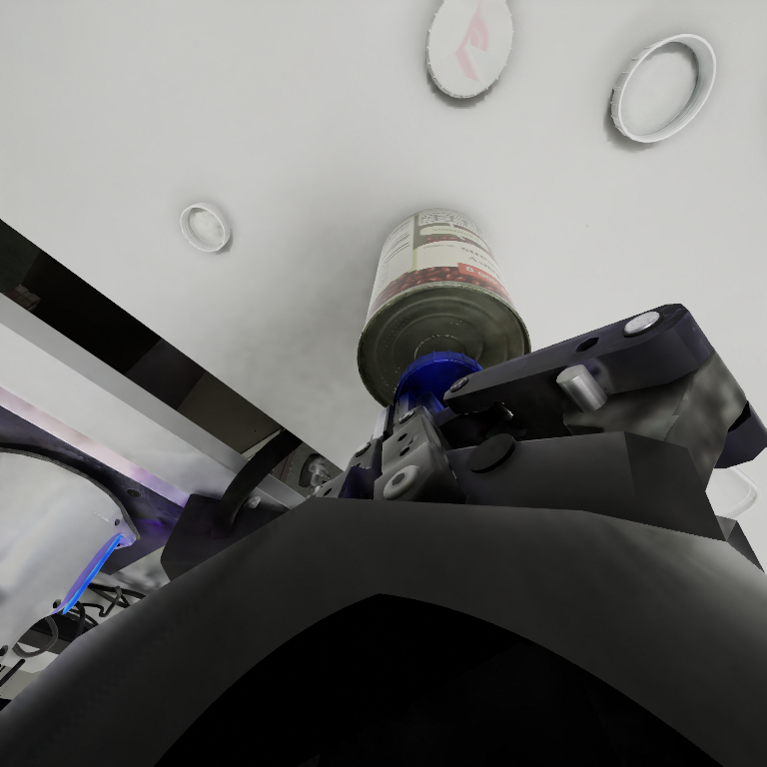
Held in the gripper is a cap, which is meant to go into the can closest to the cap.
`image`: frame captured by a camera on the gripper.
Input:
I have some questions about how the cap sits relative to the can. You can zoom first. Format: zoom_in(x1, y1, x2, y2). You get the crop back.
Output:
zoom_in(290, 190, 650, 550)
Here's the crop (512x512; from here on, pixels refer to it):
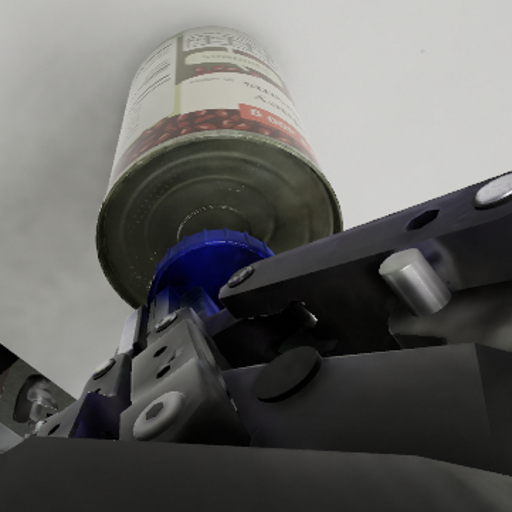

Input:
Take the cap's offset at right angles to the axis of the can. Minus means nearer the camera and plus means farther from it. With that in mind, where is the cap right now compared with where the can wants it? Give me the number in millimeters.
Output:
+3.9 mm

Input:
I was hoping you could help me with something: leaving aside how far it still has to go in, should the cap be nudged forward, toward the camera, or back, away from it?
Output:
forward

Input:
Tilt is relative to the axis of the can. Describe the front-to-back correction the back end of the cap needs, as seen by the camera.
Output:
Leaning away from the camera

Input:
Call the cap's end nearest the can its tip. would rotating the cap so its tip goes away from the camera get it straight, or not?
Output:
no

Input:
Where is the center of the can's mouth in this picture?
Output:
(216, 248)

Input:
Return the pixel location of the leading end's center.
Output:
(218, 290)

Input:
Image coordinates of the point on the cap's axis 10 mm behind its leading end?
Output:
(219, 306)

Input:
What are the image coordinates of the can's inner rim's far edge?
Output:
(222, 332)

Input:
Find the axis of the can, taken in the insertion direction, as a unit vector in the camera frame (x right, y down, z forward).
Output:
[0.08, -0.63, 0.77]

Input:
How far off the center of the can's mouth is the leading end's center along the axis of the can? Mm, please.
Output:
15.3 mm
